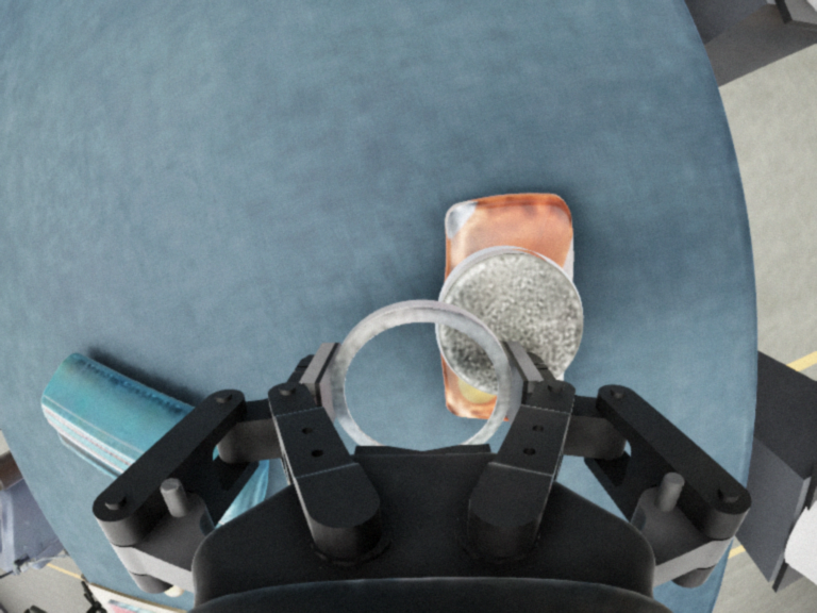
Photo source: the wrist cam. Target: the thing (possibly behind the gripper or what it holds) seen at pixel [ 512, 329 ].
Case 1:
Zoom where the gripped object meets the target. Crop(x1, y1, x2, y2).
crop(160, 120, 630, 590)
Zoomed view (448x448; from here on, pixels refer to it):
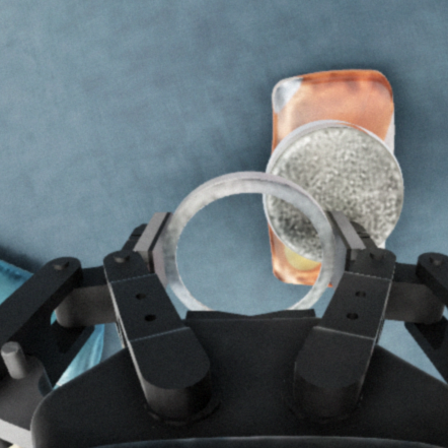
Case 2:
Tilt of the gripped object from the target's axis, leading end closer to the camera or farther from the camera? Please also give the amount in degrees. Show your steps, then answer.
If it were straight, the gripped object would be seen about 23° from end-on
It's seen about 28° from end-on
Its rear end leans 28 - 23 = 5° farther from the camera, so its leading end points closer to the camera
Answer: closer, 5°
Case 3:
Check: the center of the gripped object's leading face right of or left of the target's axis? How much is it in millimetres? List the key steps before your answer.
Leading end at [249, 252], target at [336, 199]
Gap along the axis ≈ 13.6 mm
Pushed straight on, it lands at [251, 239]
Its miss has a component of 88.4 px left
Scale that way ≈ 2.52 px/mm
Offset = 88.4 / 2.52 = 35.1 mm
Answer: left, 35.1 mm
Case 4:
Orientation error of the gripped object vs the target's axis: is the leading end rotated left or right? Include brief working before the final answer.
Leading end at [249, 252]
10 mm back along its center line: [249, 265]
If it were straight, that would be at [246, 263]
The difference has a component of 2.3 px right
At about 2.86 px/mm, that's 2.3 / 2.86 = 0.8 mm
Its rear end leans asin(0.8 / 10) = 5° that way, so its leading end points left
Answer: left
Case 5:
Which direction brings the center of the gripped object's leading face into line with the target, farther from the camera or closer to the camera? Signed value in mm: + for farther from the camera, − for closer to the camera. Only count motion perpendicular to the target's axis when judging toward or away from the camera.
-13.1
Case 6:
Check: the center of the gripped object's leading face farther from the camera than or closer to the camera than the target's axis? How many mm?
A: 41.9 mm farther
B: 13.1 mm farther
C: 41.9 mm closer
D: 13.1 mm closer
B
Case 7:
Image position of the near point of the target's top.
[330, 128]
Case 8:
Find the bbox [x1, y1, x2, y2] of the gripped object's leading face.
[165, 171, 331, 318]
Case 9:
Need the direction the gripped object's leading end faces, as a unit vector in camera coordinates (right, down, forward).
[0.02, -0.29, 0.96]
